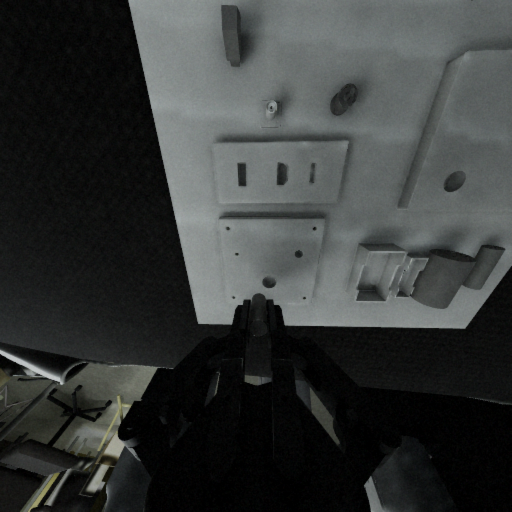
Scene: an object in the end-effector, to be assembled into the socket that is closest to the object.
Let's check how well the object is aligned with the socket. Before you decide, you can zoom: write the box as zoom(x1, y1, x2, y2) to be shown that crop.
zoom(220, 260, 320, 360)
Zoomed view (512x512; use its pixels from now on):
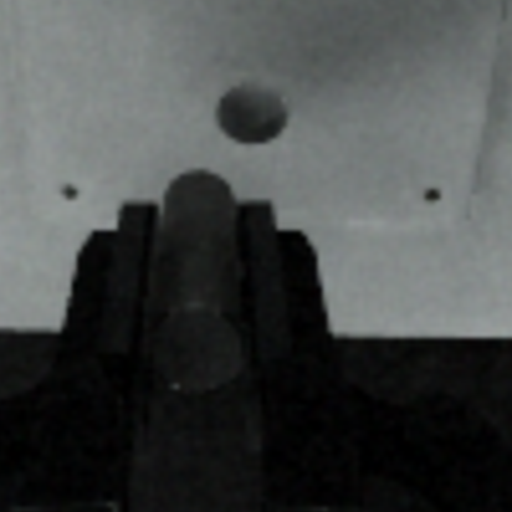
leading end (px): [198, 203]
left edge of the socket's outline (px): [216, 114]
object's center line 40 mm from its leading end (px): [196, 315]
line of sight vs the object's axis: 28°
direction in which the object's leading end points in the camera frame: [0.03, -0.22, 0.98]
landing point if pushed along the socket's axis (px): [199, 146]
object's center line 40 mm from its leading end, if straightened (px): [195, 354]

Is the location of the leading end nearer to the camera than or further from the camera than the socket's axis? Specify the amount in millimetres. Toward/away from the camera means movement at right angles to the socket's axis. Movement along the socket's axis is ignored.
further, 8.9 mm

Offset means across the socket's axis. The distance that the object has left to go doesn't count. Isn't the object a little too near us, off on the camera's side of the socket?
No

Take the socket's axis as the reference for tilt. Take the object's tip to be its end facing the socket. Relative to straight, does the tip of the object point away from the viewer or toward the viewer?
away

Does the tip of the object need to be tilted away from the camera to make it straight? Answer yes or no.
no

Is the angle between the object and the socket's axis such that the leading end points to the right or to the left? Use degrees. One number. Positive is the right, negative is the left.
-1

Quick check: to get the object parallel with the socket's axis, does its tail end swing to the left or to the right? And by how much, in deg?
left, 1°

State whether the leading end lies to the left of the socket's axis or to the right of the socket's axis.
left

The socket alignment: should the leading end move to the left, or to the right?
right
